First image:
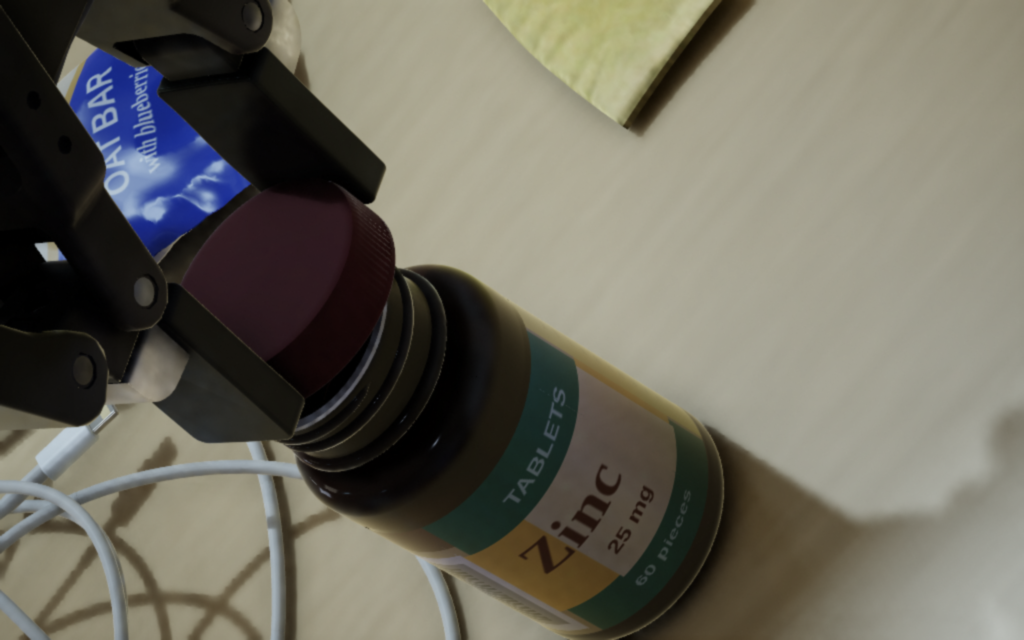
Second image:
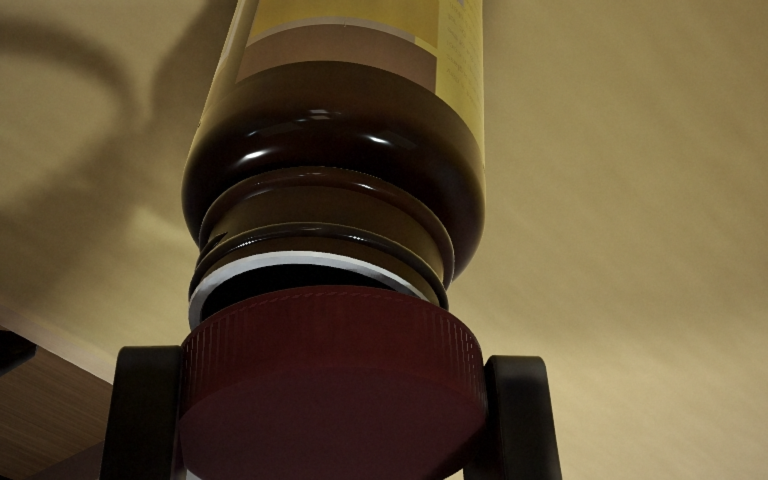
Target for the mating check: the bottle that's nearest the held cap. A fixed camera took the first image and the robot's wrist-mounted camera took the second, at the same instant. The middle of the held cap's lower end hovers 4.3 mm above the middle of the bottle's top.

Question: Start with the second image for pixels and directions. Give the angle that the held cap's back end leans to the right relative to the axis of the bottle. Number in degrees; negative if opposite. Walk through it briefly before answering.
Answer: Leading end at [330, 372]
10 mm back along its center line: [331, 441]
If it were straight, that would be at [321, 440]
The difference has a component of 10.1 px to the right
At about 7.83 px/mm, that's 10.1 / 7.83 = 1.3 mm
Its back end leans asin(1.3 / 10) = 7° that way, so its leading end points to the left
Answer: +7

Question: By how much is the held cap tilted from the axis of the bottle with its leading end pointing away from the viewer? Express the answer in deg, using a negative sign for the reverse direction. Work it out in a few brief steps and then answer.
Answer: Leading end at [330, 372]
10 mm back along its center line: [331, 441]
If it were straight, that would be at [321, 440]
The difference has a component of 0.8 px away from the viewer
At about 3.65 px/mm, that's 0.8 / 3.65 = 0.2 mm
Its back end leans asin(0.2 / 10) = 1° that way, so its leading end points toward the viewer
Answer: -1

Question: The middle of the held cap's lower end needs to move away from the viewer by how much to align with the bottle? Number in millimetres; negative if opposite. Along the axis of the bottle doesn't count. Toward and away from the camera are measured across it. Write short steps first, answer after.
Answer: The second image: leading end at [330, 372], bottle at [315, 337]
The first image: leading end at [300, 310], bottle at [307, 336]
Let g be the gap along the axis, d the offset away from the second image's camera, and s the offset to the right in the second image
s ≈ 2.7 mm
In the second image it looks 4.5 mm out along the axis: 0.83 g + 0.55 d - 0.01 s = 4.5
In the first image it looks 3.3 mm out along the axis: 0.8 g - 0.54 d + 0.27 s = 3.3
Solving: g = 4.3 mm, d = 1.7 mm
Answer: -1.7
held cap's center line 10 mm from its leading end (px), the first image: [262, 278]
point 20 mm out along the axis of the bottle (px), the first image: [224, 287]
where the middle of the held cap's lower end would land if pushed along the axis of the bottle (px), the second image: [333, 346]
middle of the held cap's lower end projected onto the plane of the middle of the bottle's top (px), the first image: [318, 321]

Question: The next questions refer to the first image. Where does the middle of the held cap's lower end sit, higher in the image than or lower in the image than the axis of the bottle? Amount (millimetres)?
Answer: higher, 3.1 mm

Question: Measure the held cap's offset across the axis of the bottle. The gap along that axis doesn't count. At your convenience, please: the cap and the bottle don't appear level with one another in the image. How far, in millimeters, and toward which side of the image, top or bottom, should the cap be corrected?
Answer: Toward the bottom, 3.1 mm
